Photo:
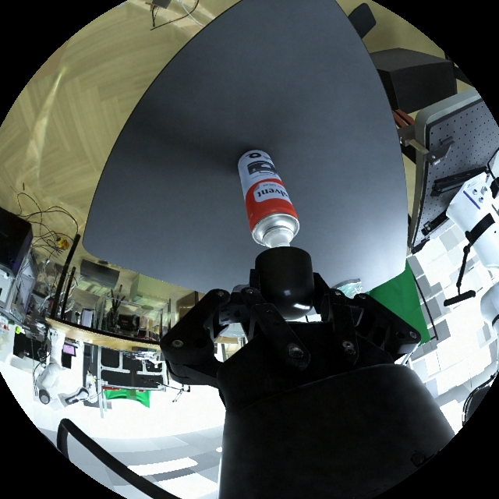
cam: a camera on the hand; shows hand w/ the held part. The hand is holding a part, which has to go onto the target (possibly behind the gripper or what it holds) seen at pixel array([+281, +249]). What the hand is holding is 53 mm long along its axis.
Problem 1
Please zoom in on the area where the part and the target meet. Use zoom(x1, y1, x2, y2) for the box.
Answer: zoom(230, 210, 340, 320)
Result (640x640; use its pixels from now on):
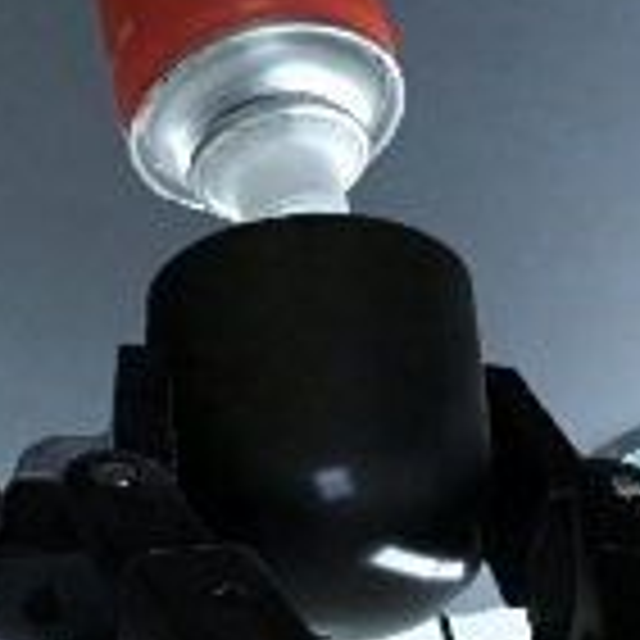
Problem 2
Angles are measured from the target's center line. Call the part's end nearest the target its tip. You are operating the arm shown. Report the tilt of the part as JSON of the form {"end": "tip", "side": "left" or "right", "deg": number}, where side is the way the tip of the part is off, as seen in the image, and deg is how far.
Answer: {"end": "tip", "side": "right", "deg": 10.8}
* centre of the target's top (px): (299, 230)
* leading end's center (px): (310, 306)
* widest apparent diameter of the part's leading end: 326 px
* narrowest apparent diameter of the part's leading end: 167 px
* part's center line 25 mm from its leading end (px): (316, 451)
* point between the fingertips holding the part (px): (308, 403)
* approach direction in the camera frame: [-0.14, -0.81, 0.57]
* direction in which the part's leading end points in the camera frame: [0.05, -0.83, 0.56]
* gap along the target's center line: 15 mm
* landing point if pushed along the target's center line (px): (289, 231)
